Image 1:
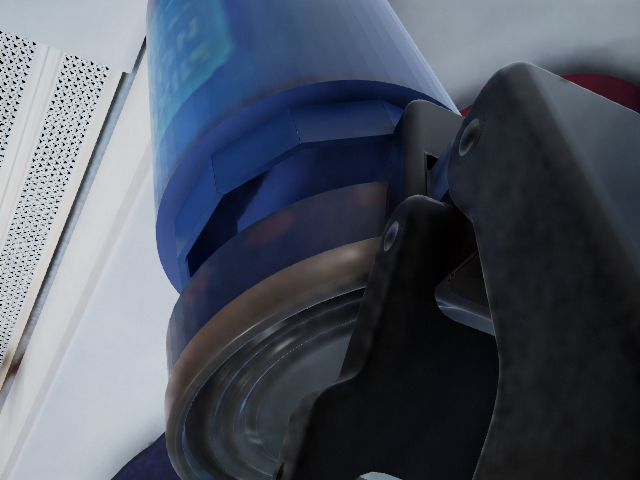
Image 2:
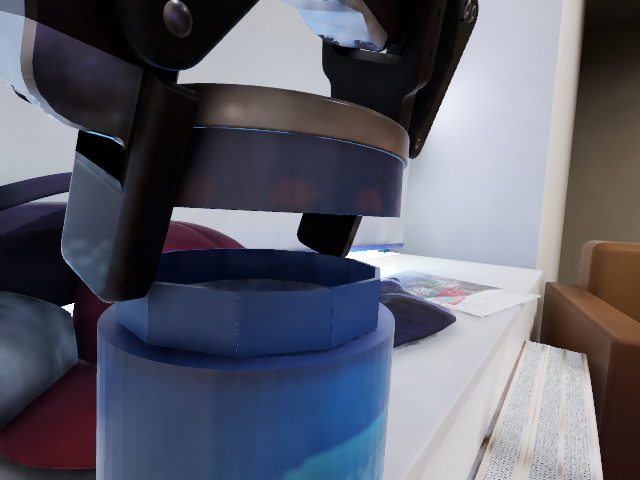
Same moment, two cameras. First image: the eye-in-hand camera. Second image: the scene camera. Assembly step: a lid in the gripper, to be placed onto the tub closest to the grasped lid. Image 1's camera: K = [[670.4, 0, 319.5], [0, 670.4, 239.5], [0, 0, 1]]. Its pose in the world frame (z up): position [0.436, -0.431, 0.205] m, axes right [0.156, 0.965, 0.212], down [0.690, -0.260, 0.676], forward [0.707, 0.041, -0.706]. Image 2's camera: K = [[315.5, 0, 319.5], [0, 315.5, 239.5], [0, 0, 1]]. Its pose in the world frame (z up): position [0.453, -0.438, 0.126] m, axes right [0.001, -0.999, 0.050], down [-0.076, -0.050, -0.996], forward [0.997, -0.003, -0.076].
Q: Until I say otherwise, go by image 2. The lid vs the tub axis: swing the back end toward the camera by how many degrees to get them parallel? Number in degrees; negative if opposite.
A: 0
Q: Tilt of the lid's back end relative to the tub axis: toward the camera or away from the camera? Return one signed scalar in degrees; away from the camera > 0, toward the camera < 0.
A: 0
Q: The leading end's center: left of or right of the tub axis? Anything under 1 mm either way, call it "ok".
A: ok
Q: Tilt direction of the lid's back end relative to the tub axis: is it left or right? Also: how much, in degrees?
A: 0°
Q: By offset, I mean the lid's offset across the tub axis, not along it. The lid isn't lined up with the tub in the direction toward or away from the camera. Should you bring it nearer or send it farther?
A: Nearer
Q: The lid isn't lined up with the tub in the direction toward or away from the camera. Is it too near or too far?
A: Too far
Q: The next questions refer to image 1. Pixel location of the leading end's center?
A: [358, 330]
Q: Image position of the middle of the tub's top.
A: [339, 269]
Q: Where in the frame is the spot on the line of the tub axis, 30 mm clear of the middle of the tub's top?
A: [380, 391]
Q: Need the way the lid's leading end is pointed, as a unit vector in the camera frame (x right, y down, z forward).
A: [-0.21, -0.67, 0.71]
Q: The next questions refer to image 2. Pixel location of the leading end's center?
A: [265, 211]
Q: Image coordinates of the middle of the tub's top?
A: [262, 261]
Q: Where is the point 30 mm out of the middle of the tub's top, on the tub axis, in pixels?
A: [266, 150]
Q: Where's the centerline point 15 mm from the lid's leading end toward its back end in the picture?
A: [267, 156]
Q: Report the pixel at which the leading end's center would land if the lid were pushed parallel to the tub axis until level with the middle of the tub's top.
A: [264, 259]
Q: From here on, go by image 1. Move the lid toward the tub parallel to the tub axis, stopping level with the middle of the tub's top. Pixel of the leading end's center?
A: [342, 279]
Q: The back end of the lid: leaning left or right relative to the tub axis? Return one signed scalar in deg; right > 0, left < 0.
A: 0
